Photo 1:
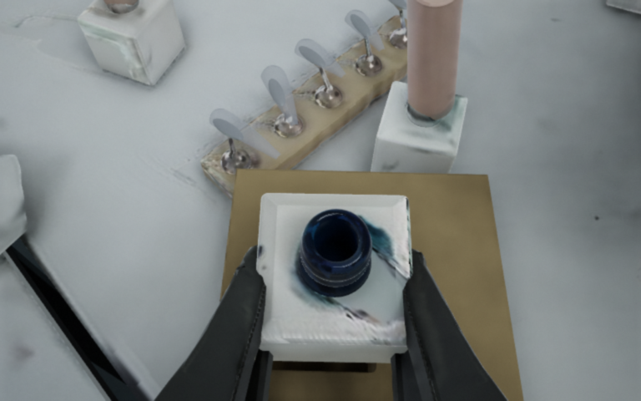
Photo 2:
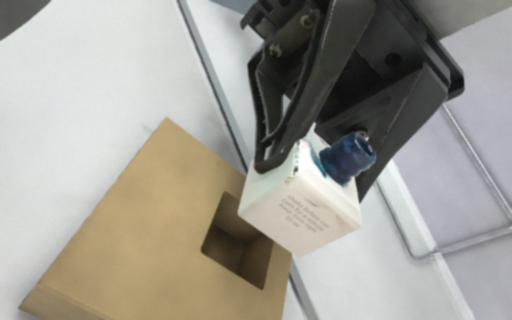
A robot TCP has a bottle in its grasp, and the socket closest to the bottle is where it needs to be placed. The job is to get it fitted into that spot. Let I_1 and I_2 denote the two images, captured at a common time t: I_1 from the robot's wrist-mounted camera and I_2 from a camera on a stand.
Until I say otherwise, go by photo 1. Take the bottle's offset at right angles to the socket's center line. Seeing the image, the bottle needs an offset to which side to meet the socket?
The left

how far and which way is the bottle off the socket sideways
3.3 mm right

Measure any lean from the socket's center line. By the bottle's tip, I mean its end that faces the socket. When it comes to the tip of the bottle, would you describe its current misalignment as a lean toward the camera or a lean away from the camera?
Away

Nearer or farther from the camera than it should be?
nearer
